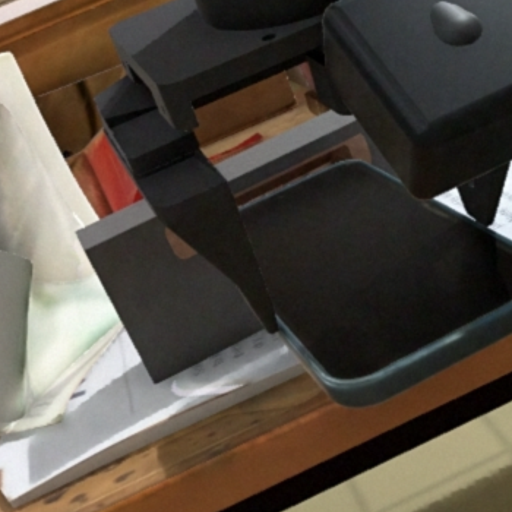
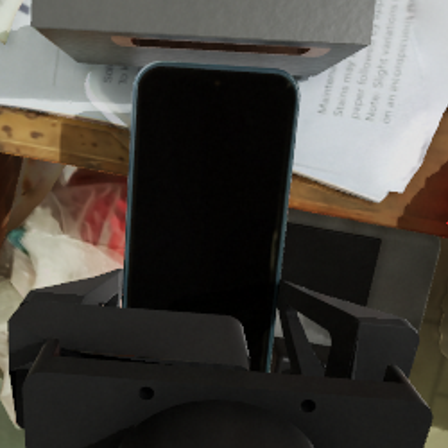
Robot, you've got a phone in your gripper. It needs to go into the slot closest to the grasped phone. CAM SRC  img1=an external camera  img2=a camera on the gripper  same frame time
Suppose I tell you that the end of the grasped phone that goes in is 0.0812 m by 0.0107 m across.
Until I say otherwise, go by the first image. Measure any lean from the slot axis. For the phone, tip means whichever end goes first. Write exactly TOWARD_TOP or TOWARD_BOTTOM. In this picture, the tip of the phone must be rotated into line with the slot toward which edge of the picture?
TOWARD_BOTTOM
